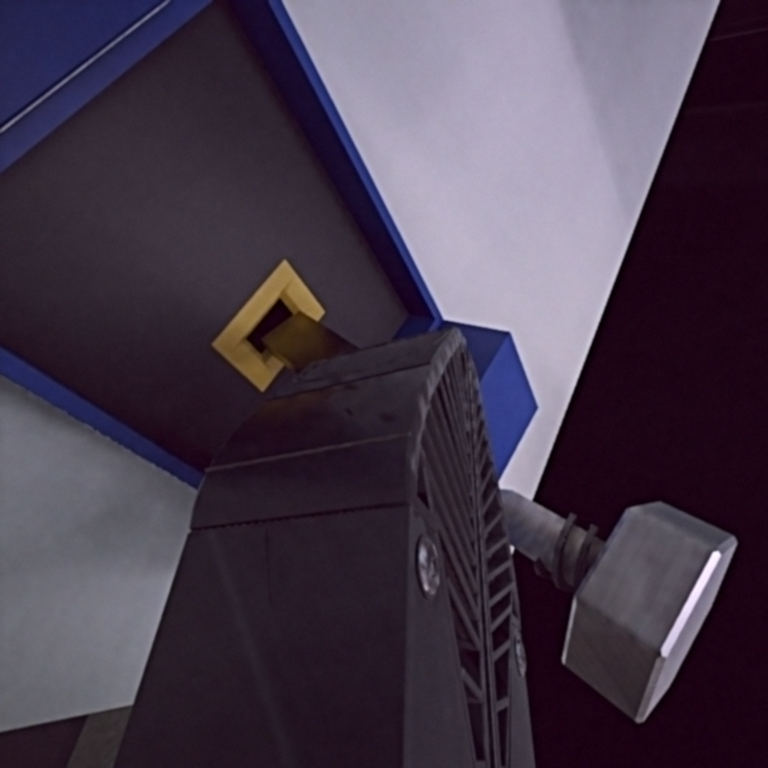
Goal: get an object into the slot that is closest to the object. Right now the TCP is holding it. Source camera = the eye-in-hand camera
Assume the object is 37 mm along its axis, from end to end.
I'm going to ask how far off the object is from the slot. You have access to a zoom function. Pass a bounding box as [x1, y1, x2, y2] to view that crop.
[220, 260, 370, 410]
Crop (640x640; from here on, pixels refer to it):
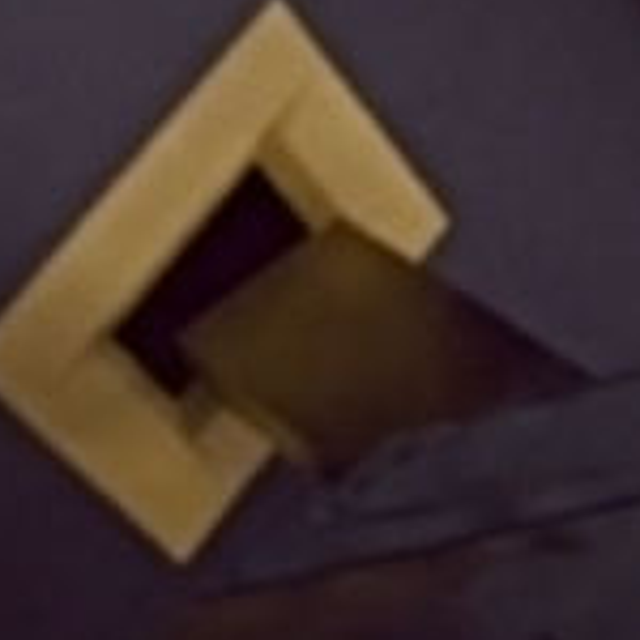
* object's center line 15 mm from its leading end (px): [418, 404]
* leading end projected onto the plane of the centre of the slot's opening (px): [260, 301]
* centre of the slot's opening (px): [230, 285]
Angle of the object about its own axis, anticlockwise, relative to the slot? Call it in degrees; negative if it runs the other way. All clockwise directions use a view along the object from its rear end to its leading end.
-9
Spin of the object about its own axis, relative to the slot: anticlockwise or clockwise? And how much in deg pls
clockwise, 9°
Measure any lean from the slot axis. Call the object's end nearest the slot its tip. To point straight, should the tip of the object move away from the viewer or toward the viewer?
toward
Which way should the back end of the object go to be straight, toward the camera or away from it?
Away from the camera, by 4°.
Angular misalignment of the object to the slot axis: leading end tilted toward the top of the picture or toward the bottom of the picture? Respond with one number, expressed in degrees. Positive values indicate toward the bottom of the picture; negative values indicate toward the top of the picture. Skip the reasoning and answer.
-11
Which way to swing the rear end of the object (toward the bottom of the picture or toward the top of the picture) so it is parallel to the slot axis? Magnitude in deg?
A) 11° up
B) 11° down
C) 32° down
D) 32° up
A
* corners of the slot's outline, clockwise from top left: [271, 137], [349, 234], [189, 432], [100, 341]
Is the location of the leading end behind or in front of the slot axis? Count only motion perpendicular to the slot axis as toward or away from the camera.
behind
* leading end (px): [275, 305]
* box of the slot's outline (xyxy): [100, 137, 349, 432]
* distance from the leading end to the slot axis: 2.2 mm
